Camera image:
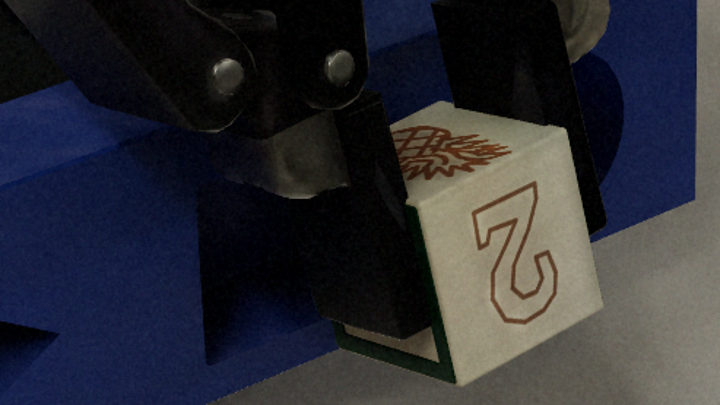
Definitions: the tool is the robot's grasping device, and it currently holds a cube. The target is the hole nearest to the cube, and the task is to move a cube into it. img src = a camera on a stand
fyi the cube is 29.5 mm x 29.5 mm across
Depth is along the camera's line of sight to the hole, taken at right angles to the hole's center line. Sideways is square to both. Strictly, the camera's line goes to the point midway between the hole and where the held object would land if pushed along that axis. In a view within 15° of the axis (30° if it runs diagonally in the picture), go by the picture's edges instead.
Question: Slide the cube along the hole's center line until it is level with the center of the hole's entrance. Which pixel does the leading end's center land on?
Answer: (344, 200)
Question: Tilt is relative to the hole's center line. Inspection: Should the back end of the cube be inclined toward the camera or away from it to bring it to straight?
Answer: The back end should be inclined 6.6° away from the camera.
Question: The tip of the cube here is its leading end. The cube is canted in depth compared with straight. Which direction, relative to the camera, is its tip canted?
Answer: Away from the camera
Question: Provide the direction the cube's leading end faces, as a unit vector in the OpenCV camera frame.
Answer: [-0.63, -0.15, 0.76]
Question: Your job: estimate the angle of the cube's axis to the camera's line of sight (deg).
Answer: 39.8
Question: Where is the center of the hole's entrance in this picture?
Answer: (280, 246)
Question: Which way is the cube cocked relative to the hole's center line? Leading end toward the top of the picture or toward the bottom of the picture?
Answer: Down
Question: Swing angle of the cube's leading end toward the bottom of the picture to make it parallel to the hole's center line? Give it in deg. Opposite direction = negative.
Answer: -7.8
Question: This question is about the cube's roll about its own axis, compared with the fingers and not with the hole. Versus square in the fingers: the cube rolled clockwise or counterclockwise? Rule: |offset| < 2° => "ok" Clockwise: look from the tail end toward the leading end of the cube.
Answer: ok
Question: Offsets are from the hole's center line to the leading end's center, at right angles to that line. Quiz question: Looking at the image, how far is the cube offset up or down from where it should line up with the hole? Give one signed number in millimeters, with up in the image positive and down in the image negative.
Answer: +10.8 mm
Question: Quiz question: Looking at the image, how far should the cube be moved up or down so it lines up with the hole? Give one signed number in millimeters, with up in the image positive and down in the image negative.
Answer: -10.8 mm
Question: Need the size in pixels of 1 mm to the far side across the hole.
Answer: 4.7
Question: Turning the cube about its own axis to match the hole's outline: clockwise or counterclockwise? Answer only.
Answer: Clockwise
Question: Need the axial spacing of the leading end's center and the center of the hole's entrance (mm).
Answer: 10.8
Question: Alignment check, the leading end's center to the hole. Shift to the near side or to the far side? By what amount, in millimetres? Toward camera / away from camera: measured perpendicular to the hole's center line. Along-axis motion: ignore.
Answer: 7.3 mm to the near side
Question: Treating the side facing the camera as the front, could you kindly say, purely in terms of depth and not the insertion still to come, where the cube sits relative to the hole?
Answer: Behind it
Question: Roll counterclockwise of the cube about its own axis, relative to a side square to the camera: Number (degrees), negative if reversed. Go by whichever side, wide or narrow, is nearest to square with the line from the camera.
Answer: 34.9
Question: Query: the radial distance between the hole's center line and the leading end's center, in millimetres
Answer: 13.0
